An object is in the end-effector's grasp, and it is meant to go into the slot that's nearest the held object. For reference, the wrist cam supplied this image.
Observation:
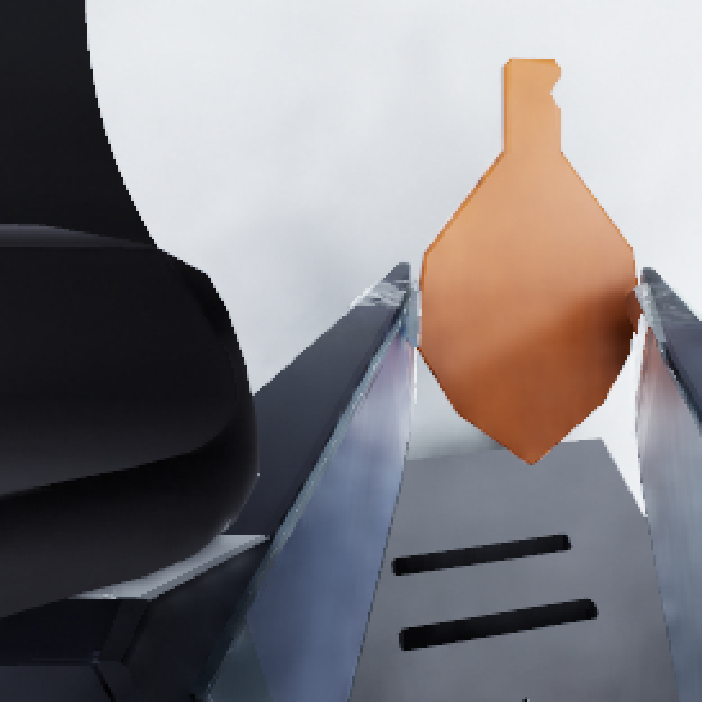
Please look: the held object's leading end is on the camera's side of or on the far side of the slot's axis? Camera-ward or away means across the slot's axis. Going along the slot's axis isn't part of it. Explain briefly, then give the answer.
Leading end at (530, 461), slot at (500, 623)
Gap along the axis ≈ 29.6 mm
Pushed straight in, it lands at (529, 615)
Its miss has a component of 7.1 px away from the camera
Scale that way ≈ 4.55 px/mm
Offset = 7.1 / 4.55 = 1.6 mm
Answer: Far side
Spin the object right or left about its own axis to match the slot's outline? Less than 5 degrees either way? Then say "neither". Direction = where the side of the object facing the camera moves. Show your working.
Across its leading end, its midline runs from (515, 463) to (545, 460)
Matched to the slot, that would run from (515, 463) to (545, 460)
So it's rolled about 0°
Answer: neither
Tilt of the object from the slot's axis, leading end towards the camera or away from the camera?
Towards
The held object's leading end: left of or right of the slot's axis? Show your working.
Leading end at (530, 461), slot at (500, 623)
Gap along the axis ≈ 29.6 mm
Pushed straight in, it lands at (529, 615)
Its miss has a component of 28.8 px right
Scale that way ≈ 6.21 px/mm
Offset = 28.8 / 6.21 = 4.6 mm
Answer: Right
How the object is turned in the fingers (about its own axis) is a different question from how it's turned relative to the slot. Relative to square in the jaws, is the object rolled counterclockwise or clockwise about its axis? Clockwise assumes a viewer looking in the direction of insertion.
Counterclockwise
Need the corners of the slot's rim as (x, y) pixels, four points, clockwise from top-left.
(397, 629), (592, 597), (600, 617), (399, 652)
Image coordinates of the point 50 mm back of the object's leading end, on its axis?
(530, 116)
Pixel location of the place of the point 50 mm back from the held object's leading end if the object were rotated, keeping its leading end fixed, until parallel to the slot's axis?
(533, 123)
